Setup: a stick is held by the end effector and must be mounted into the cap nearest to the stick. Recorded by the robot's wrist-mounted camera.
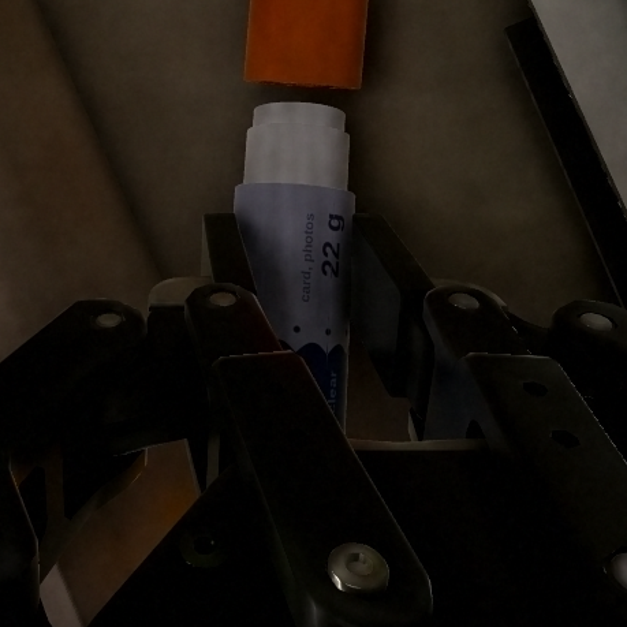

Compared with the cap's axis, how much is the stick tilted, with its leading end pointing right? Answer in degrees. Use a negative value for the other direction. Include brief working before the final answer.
Leading end at (299, 113)
50 mm back along its center line: (285, 336)
If it were straight, that would be at (281, 326)
The difference has a component of 5.3 px right
At about 4.51 px/mm, that's 5.3 / 4.51 = 1.2 mm
Its tail end leans asin(1.2 / 50) = 1° that way, so its leading end points left
=> -1
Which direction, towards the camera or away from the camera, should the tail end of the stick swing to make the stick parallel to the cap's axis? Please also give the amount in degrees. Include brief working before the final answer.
If it were straight, the stick would be seen about 91° from end-on
It's seen about 77° from end-on
Its tail end leans 91 - 77 = 14° towards the camera, so its leading end points away from the camera
=> 14 degrees away
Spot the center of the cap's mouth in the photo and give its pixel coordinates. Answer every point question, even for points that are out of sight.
(301, 85)
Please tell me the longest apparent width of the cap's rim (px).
104
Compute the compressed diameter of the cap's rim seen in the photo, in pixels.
3
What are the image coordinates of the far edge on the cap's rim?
(301, 86)
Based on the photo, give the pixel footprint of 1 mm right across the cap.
4.4
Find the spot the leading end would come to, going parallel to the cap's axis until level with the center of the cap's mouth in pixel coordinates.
(301, 84)
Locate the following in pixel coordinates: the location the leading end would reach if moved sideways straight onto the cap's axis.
(299, 113)
